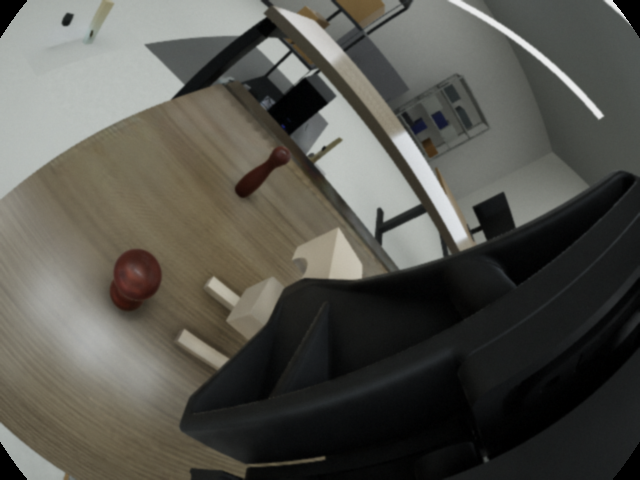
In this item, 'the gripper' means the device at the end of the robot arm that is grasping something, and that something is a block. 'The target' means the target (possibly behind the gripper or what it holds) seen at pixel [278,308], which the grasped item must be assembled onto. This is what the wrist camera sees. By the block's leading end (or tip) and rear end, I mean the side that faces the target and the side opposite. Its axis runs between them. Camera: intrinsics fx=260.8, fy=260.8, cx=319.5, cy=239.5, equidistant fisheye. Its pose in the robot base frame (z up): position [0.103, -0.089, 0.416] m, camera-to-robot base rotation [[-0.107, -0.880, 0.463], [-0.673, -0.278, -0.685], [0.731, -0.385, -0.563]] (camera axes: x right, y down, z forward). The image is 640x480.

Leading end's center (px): [299, 298]
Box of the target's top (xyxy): [250, 274, 302, 342]
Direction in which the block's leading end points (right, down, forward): [-0.84, 0.40, 0.37]
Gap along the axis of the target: 0.021 m
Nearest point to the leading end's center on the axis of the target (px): [303, 299]
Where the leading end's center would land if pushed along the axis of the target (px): [275, 306]
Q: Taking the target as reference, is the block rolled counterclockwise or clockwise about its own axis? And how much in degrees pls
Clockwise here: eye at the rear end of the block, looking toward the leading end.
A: 1 degree clockwise
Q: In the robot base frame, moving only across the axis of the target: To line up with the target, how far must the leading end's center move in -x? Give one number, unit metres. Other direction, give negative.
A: 0.001
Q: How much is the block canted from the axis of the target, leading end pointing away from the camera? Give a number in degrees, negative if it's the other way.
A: -12
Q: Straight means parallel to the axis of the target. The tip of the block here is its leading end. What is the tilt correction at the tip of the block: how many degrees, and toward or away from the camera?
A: 12° away from the camera
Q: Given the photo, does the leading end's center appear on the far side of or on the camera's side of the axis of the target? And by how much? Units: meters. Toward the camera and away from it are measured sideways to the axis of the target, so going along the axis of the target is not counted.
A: 0.002 m to the camera's side
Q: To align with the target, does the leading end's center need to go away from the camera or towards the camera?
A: Away
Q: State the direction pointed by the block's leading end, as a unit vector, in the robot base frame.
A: [-0.09, 0.20, -0.98]
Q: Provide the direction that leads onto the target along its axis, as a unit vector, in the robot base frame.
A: [0.00, 0.00, -1.00]
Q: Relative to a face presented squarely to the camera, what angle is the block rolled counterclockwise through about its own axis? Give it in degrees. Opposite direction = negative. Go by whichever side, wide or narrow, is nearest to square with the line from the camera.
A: 34
